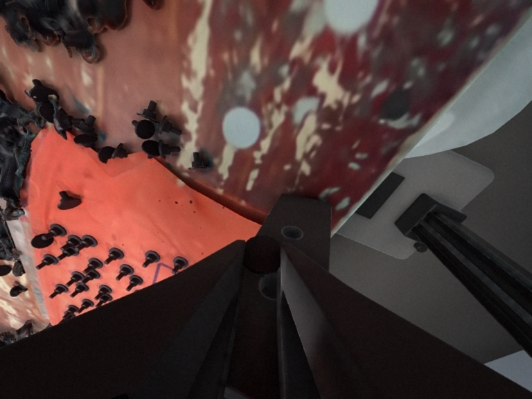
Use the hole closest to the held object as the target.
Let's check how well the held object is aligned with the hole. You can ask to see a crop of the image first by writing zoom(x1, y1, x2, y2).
zoom(210, 210, 310, 310)
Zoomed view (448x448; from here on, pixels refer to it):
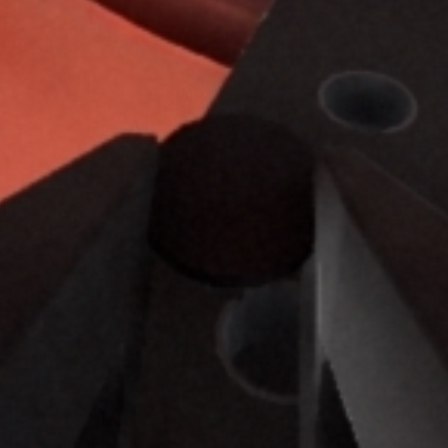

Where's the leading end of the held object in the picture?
(226, 280)

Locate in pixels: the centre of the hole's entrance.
(286, 337)

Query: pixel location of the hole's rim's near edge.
(281, 396)

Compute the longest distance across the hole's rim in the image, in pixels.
128

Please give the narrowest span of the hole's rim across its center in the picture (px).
109

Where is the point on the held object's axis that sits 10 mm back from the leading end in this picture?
(232, 211)

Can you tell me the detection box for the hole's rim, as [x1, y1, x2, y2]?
[223, 285, 349, 396]

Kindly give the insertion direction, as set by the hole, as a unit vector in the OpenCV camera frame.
[-0.07, 0.88, 0.47]

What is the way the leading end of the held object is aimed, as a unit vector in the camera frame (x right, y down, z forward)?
[-0.07, 0.77, 0.64]

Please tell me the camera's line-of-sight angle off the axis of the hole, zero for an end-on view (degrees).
37.8

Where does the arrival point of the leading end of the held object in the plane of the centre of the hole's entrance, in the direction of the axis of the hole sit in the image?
(221, 346)

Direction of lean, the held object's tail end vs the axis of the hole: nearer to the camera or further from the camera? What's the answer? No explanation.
nearer

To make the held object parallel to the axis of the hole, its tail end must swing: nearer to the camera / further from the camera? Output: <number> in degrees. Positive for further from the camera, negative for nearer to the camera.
11.8

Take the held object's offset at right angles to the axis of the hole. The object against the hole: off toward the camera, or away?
toward the camera

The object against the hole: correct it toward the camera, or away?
away

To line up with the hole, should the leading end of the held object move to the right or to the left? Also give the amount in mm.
6 mm right
